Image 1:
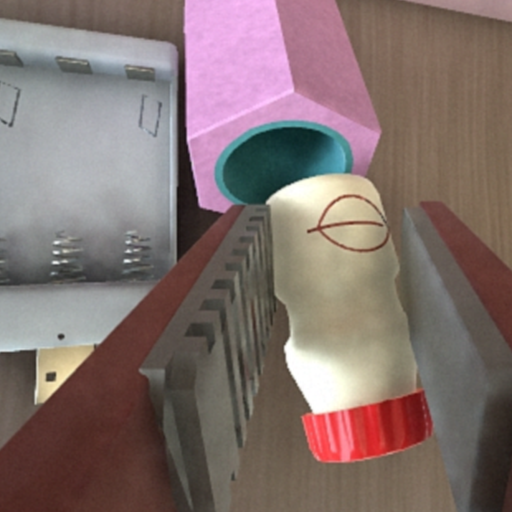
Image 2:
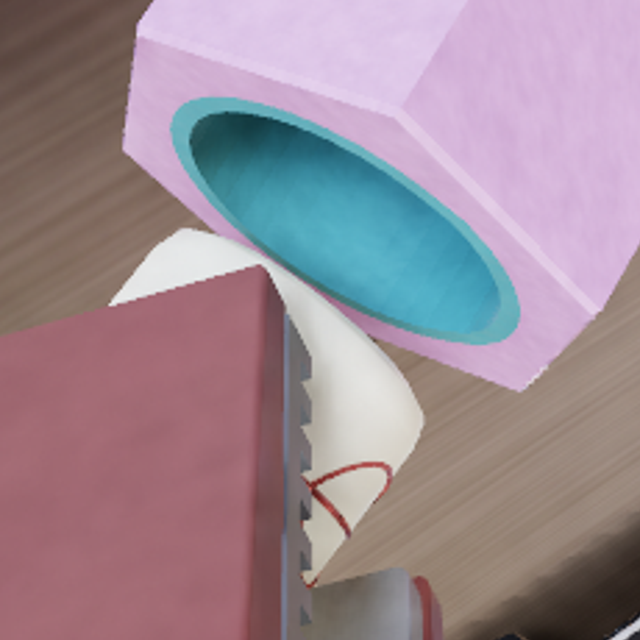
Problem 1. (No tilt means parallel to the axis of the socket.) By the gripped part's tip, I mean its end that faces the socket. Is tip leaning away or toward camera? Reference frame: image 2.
toward
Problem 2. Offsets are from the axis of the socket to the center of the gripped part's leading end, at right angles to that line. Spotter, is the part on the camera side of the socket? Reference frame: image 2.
No
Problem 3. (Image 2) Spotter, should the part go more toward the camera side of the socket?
Yes
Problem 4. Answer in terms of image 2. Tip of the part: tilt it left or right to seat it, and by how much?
Left by 6.3°
